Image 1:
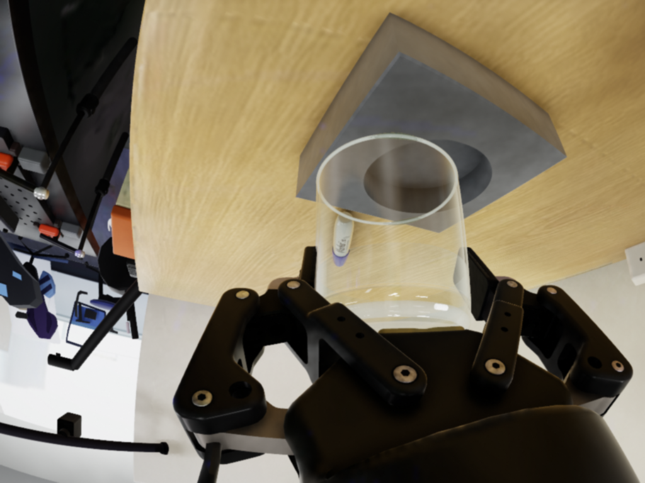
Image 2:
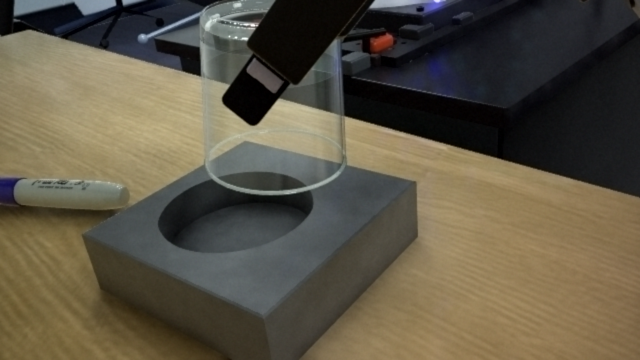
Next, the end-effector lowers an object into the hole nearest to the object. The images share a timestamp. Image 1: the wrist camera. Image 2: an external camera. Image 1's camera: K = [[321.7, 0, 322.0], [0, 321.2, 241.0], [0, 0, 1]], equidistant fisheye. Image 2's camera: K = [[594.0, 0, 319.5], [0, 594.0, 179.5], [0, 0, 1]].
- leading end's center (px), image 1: (388, 184)
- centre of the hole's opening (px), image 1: (429, 182)
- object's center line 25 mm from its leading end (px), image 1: (390, 220)
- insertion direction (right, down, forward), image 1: [0.05, -0.92, 0.38]
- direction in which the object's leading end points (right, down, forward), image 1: [0.06, -0.88, 0.47]
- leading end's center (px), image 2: (276, 161)
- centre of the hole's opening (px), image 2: (236, 208)
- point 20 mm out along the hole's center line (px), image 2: (230, 176)
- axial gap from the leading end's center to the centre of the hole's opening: 13.7 mm
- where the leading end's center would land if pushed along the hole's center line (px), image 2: (279, 182)
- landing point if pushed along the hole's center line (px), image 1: (386, 165)

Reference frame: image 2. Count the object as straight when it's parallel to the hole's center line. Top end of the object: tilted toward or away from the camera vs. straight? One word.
toward

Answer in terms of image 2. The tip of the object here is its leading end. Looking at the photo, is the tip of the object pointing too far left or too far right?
It's pointing too far left.

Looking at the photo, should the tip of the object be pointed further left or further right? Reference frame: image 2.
It should be pointed further right.

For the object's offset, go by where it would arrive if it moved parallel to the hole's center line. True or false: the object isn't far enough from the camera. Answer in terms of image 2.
False

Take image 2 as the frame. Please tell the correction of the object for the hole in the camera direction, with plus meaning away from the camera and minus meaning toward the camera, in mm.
-22.0 mm
